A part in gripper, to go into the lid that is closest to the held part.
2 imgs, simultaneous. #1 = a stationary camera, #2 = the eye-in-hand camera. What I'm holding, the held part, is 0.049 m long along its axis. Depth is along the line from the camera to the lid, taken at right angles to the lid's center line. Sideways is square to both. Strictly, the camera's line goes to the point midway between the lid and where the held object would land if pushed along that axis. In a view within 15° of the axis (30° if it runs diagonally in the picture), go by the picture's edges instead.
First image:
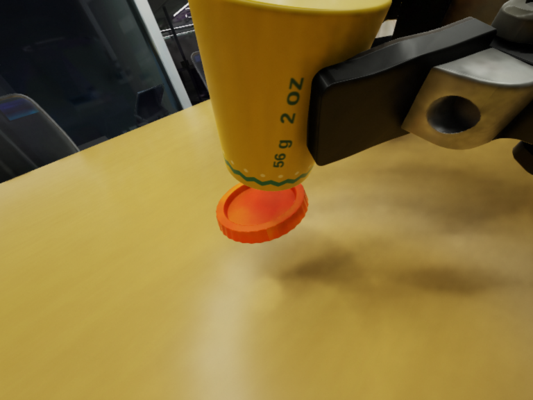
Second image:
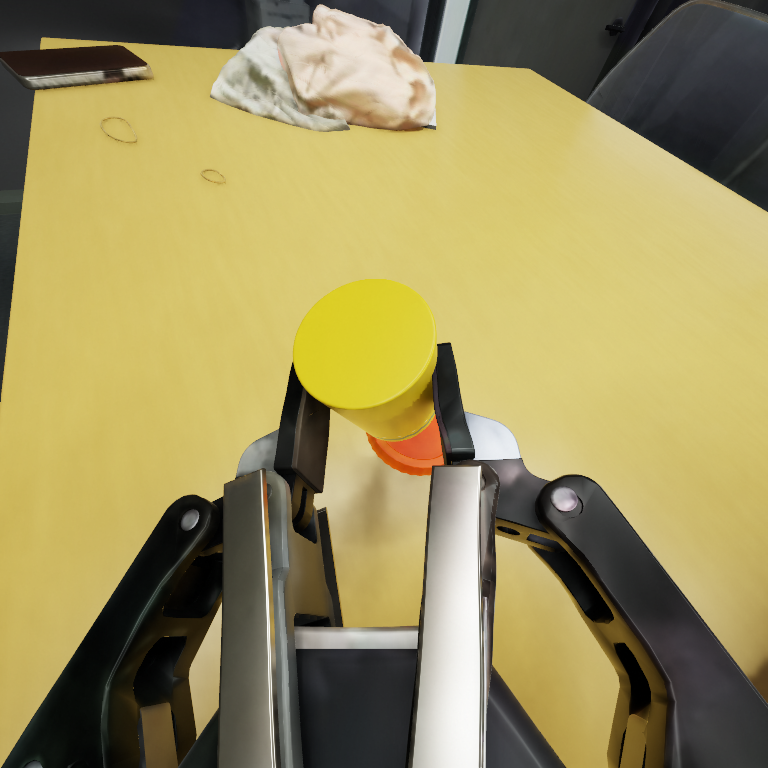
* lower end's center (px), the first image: [268, 157]
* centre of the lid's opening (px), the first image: [259, 198]
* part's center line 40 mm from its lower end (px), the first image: [283, 32]
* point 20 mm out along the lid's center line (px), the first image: [248, 165]
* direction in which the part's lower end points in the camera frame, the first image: [-0.07, 0.58, 0.81]
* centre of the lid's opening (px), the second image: [418, 420]
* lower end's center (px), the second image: [395, 399]
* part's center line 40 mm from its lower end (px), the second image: [369, 353]
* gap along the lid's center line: 28.1 mm
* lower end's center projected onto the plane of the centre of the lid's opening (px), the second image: [384, 432]
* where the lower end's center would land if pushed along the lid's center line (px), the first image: [282, 210]

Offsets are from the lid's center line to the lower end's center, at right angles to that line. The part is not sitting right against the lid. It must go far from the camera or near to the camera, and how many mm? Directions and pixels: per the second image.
Far from the camera, by 12.7 mm.

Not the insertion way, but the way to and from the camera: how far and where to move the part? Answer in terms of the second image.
12.7 mm farther from the camera

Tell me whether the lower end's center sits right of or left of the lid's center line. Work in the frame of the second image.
left

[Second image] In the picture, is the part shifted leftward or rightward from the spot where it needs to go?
It's shifted leftward.

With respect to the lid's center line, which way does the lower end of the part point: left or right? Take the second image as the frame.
right

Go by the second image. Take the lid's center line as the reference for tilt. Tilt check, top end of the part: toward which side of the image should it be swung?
Right

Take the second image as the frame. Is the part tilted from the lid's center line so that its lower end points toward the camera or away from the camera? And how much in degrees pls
away, 19 deg

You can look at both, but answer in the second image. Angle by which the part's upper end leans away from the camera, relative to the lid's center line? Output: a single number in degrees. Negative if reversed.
-19

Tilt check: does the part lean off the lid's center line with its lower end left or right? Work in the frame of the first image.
left

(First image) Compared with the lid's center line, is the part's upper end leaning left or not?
no
